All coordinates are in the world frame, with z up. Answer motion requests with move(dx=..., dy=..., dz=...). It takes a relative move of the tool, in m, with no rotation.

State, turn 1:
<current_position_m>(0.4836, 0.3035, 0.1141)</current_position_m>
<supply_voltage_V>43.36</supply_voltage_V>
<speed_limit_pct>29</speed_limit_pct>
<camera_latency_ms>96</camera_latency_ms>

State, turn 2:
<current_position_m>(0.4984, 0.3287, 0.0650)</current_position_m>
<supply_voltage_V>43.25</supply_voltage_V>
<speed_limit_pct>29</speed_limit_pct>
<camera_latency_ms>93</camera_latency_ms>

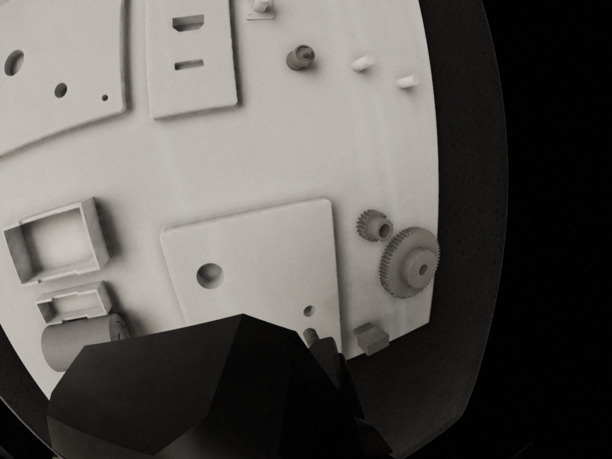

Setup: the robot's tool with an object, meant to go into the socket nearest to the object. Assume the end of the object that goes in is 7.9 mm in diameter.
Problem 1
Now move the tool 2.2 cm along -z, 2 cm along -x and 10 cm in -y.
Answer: move(dx=-0.0200, dy=-0.1000, dz=-0.0220)
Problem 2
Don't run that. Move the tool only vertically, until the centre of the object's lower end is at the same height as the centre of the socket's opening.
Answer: move(dx=0.0000, dy=0.0000, dz=-0.0252)
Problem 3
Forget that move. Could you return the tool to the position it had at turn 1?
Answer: move(dx=-0.0148, dy=-0.0252, dz=0.0491)
